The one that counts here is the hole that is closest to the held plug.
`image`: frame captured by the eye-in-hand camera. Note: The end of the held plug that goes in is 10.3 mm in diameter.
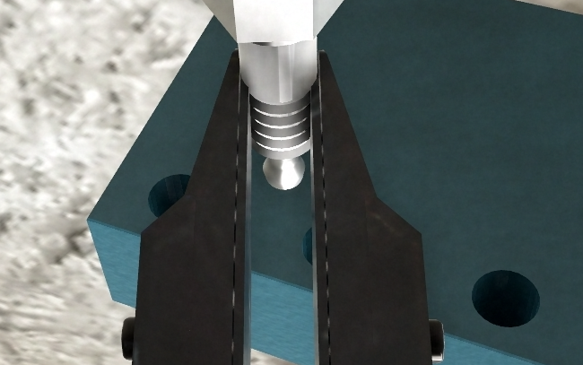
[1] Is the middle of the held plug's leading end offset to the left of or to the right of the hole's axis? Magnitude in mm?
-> Left, 7.4 mm
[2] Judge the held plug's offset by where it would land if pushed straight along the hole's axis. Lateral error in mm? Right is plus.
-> -7.4 mm
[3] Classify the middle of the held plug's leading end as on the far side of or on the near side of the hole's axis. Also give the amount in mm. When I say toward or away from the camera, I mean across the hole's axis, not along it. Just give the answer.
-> Near side, 5.5 mm
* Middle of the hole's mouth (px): (333, 245)
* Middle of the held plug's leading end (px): (284, 175)
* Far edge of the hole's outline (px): (331, 219)
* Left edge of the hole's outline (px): (301, 246)
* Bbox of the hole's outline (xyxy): [301, 219, 365, 272]
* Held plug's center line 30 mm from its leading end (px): (276, 31)
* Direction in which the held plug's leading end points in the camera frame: [0.07, 0.63, 0.77]
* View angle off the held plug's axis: 39°
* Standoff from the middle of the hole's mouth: 27.4 mm
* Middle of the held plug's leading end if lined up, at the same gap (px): (331, 145)
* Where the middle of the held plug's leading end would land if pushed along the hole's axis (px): (291, 273)
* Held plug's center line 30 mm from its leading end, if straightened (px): (273, 33)
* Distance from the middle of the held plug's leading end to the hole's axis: 9.2 mm
